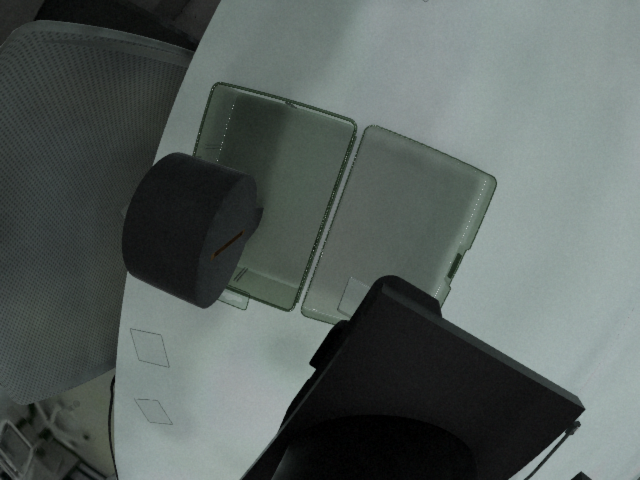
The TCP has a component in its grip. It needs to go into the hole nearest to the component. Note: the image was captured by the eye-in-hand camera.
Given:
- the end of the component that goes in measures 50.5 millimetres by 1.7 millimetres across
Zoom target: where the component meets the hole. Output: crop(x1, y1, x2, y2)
crop(90, 110, 390, 410)
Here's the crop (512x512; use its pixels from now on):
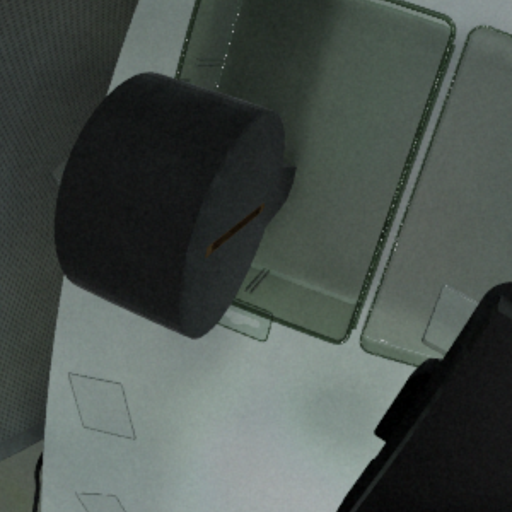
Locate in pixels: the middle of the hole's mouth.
(238, 226)
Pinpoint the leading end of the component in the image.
(433, 308)
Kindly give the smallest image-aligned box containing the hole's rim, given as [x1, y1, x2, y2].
[211, 205, 261, 253]
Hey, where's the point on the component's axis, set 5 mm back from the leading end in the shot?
(446, 316)
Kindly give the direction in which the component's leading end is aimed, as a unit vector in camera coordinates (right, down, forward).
[-0.87, -0.49, 0.07]
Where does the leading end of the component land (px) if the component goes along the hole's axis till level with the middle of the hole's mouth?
(212, 227)
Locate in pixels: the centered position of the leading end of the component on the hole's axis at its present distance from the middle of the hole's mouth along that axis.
(428, 296)
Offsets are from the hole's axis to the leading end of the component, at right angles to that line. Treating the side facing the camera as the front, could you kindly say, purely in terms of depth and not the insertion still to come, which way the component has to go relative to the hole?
Toward the back
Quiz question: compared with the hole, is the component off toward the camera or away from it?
Toward it
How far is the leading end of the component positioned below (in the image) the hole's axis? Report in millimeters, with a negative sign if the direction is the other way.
+3.7
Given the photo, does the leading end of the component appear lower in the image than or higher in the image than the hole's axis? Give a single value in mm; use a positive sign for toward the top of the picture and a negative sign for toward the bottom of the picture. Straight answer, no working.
-3.7
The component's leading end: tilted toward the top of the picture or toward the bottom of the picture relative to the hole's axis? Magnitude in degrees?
up, 10°
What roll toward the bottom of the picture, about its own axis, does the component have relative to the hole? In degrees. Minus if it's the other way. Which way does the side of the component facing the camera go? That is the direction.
-1
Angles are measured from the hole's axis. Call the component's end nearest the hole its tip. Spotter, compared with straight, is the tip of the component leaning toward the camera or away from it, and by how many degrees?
Away from the camera, 3°
